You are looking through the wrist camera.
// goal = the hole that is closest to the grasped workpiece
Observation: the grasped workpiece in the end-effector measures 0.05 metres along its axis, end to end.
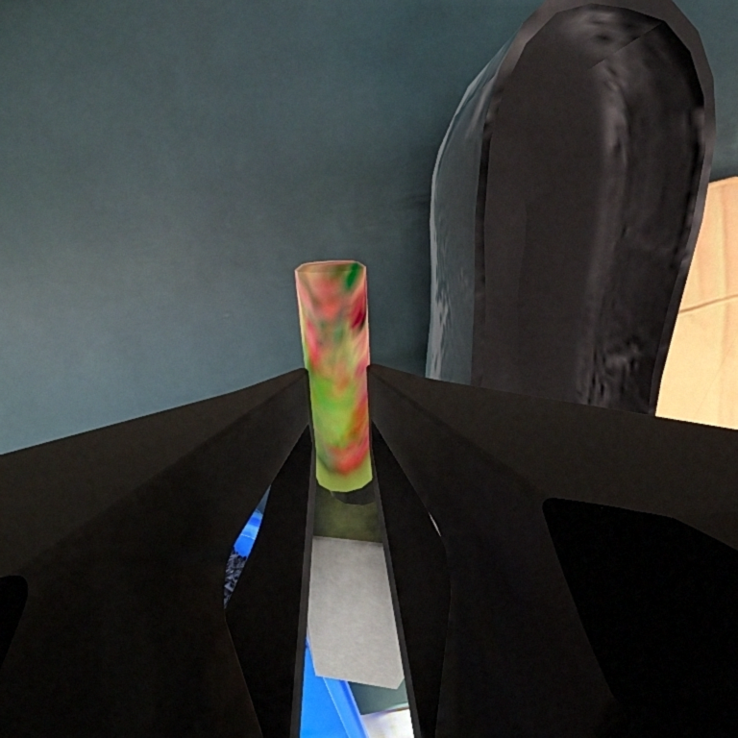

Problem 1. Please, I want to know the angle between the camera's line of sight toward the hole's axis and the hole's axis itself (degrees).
50.5
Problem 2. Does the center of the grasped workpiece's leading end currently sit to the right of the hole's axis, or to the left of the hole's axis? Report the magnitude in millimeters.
3.6 mm left
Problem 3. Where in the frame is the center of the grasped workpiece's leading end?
x=345, y=476
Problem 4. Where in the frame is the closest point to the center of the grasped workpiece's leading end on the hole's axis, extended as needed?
x=359, y=470
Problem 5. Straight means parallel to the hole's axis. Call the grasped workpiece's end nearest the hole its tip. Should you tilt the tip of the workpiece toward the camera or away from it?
away
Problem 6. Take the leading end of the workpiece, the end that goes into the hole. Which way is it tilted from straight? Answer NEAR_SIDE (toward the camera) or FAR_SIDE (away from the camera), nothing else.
NEAR_SIDE
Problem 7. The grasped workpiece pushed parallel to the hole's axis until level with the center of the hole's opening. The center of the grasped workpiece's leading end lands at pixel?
x=346, y=487
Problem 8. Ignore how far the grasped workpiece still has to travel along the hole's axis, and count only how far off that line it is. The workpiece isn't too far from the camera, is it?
No, it isn't.
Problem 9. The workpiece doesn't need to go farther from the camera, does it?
Yes, it does.
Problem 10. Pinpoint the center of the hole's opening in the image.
x=360, y=481
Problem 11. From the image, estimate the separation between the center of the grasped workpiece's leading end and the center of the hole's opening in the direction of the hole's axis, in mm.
3.3
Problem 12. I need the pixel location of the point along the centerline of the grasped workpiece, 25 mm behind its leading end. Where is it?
x=338, y=381
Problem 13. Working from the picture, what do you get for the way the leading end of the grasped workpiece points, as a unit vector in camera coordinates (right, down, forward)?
[0.04, 0.94, 0.35]
